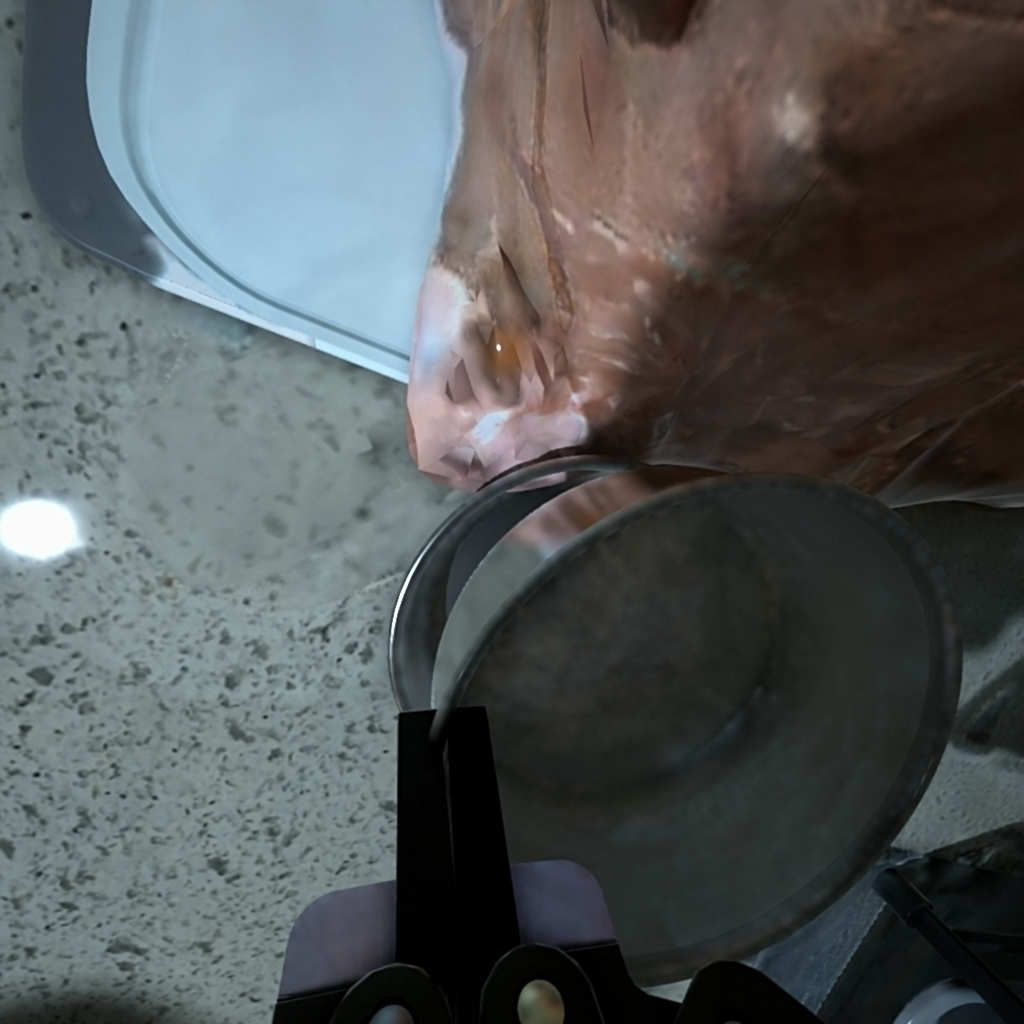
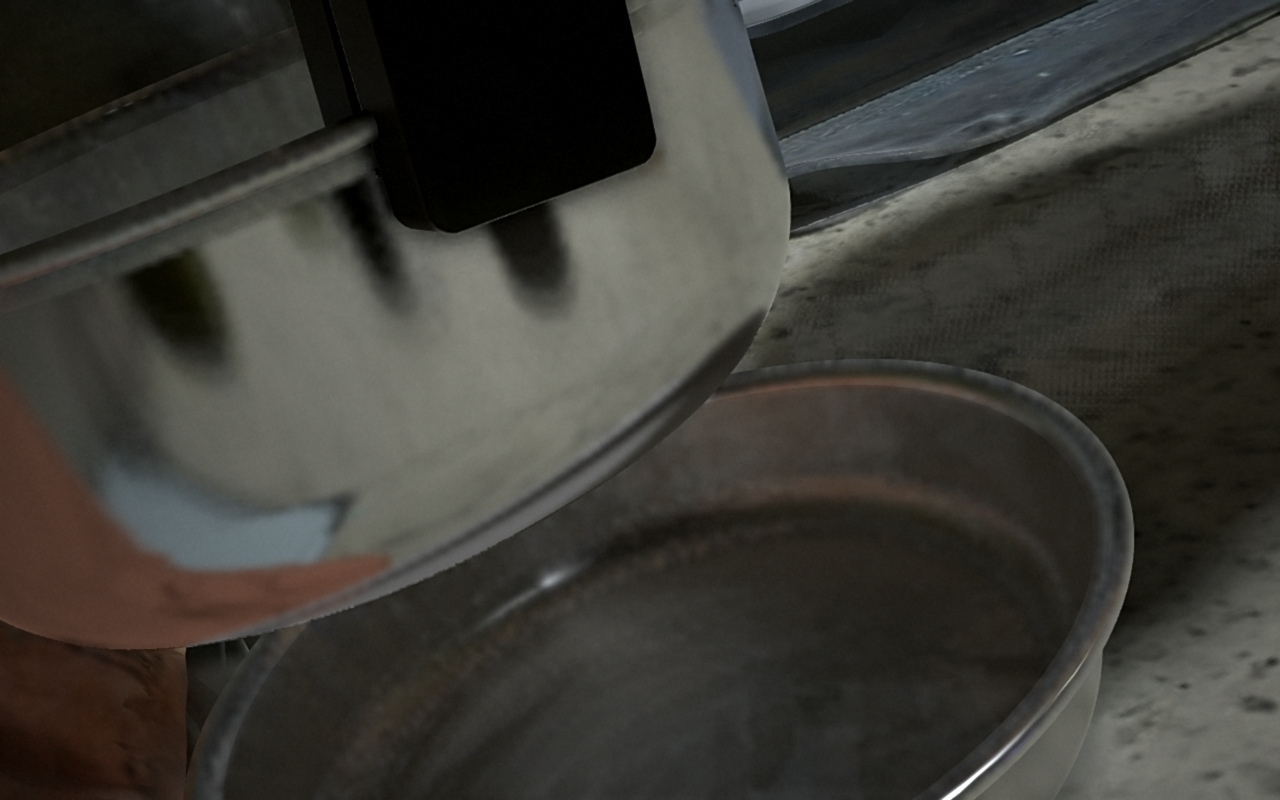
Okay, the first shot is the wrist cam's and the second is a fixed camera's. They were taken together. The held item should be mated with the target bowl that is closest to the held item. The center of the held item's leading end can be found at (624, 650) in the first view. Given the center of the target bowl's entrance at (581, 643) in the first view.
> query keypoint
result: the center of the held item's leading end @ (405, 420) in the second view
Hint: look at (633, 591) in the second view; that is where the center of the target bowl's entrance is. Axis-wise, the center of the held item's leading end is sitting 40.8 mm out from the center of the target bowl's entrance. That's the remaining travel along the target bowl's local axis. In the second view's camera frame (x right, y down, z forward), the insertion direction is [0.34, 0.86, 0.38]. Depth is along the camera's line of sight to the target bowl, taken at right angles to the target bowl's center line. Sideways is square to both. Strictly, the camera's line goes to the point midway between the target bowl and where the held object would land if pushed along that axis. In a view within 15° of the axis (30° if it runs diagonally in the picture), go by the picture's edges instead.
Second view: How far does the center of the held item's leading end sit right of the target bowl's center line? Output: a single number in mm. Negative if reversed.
-17.8
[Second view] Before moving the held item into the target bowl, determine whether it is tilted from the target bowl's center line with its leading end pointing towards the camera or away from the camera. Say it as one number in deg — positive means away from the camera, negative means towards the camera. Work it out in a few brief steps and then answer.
If it were straight, the held item would be seen about 70° from end-on
It's seen about 71° from end-on
Its back end leans 71 - 70 = 1° away from the camera, so its leading end points towards the camera
Final answer: -1
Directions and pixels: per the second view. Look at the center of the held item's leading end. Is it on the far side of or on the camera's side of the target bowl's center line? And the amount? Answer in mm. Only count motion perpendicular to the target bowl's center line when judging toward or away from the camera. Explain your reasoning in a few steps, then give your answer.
The second view: leading end at (405, 420), target bowl at (633, 591)
The first view: leading end at (624, 650), target bowl at (581, 643)
Let g be the gap along the axis, d the offset away from the second view's camera, and s the offset to the right in the second view
s ≈ -17.8 mm
In the second view it looks 29.1 mm out along the axis: 0.87 g + 0.49 d + 0.02 s = 29.1
In the first view it looks 8.4 mm across the axis (right is positive): 0.54 d - 0.84 s = 8.4
Solving: g = 40.7 mm, d = -12.1 mm
Final answer: camera's side, 12.1 mm
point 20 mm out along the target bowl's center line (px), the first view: (603, 675)
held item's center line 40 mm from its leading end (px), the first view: (713, 756)
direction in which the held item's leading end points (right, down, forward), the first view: [-0.22, -0.26, 0.94]
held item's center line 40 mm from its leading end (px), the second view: (258, 105)
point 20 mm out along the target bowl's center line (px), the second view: (582, 470)
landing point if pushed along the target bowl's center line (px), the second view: (530, 689)
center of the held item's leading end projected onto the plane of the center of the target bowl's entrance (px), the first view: (574, 588)
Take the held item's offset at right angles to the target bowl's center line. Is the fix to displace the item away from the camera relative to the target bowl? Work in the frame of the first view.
Yes
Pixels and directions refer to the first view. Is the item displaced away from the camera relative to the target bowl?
No
